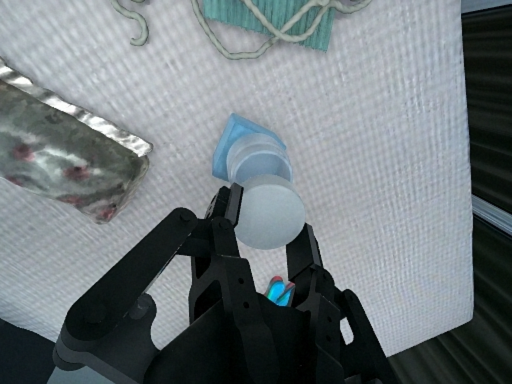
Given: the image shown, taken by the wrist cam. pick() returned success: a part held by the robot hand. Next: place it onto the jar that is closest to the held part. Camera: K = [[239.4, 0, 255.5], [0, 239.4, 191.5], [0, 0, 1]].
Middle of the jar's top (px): (263, 180)
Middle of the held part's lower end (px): (265, 206)
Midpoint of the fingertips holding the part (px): (266, 216)
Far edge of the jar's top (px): (272, 205)
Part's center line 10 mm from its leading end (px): (266, 213)
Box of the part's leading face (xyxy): [230, 173, 299, 234]
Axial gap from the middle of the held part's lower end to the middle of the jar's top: 0.0098 m
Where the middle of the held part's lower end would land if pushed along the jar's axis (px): (263, 199)
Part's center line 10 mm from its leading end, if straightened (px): (267, 213)

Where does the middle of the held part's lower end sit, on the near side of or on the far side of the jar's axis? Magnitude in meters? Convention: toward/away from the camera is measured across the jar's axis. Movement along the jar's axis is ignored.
0.0151 m to the far side

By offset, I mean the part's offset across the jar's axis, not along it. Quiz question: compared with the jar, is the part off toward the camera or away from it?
Away from it

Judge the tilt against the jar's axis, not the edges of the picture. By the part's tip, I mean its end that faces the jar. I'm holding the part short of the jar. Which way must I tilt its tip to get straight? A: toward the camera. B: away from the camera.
A

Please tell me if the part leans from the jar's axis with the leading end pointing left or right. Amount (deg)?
3° right

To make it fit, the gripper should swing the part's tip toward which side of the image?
Left
